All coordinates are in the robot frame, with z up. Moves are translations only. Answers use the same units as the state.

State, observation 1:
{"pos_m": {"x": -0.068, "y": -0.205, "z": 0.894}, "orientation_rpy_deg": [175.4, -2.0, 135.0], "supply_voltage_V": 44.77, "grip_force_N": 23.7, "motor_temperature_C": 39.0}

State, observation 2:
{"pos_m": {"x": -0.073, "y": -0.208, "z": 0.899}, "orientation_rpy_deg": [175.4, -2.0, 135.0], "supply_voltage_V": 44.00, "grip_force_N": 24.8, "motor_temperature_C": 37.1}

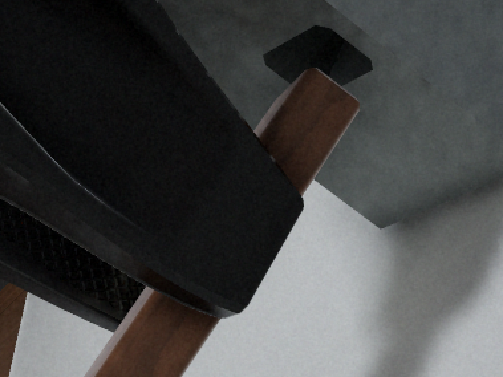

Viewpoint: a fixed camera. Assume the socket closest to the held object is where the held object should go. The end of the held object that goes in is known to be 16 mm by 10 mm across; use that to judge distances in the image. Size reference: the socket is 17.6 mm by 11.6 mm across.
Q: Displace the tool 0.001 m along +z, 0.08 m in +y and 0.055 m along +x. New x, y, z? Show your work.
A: Now at {"x": -0.073, "y": -0.208, "z": 0.899}
Move by {"x": 0.055, "y": 0.080, "z": 0.001}
x: -0.073 + 0.055 = -0.018
y: -0.208 + 0.080 = -0.128
z: 0.899 + 0.001 = 0.900
Answer: {"x": -0.018, "y": -0.128, "z": 0.900}
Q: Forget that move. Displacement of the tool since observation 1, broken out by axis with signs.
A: {"x": -0.005, "y": -0.003, "z": 0.005}
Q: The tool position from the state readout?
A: {"x": -0.073, "y": -0.208, "z": 0.899}
